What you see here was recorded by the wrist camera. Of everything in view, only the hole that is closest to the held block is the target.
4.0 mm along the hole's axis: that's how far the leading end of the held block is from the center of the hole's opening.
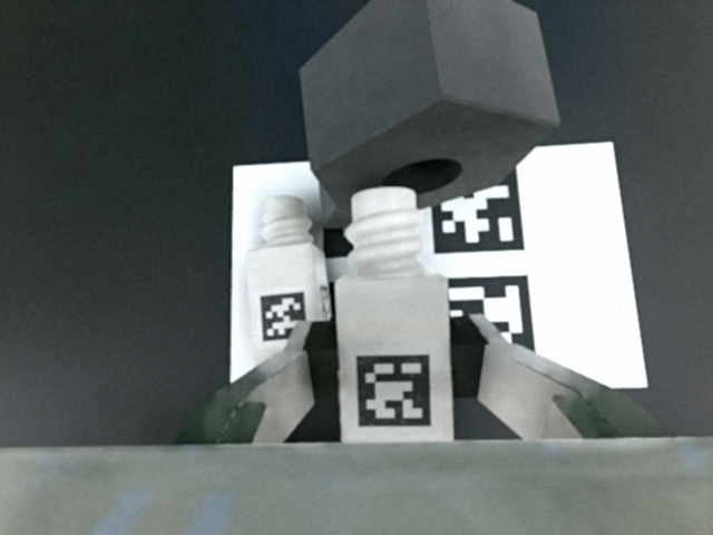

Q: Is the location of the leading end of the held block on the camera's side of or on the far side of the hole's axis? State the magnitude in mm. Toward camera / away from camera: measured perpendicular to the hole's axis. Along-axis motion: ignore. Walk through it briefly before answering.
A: Leading end at (383, 195), hole at (419, 180)
Gap along the axis ≈ 4.0 mm
Pushed straight in, it lands at (381, 183)
Its miss has a component of 4.7 px towards the camera
Scale that way ≈ 1.26 px/mm
Offset = 4.7 / 1.26 = 3.7 mm
So: Camera's side, 3.7 mm
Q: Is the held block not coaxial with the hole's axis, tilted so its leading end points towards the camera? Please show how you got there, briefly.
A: If it were straight, the held block would be seen about 69° from end-on
It's seen about 76° from end-on
Its back end leans 76 - 69 = 7° away from the camera, so its leading end points towards the camera
So: Yes
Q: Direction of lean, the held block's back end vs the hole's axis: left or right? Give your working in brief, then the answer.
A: Leading end at (383, 195)
50 mm back along its center line: (389, 349)
If it were straight, that would be at (404, 355)
The difference has a component of 15.8 px left
At about 3.2 px/mm, that's 15.8 / 3.2 = 4.9 mm
Its back end leans asin(4.9 / 50) = 6° that way, so its leading end points right
So: Left
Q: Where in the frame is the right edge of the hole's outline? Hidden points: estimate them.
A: (462, 171)
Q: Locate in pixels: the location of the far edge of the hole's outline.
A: (419, 194)
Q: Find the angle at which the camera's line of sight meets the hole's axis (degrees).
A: 68 degrees
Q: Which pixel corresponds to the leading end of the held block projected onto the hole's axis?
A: (421, 192)
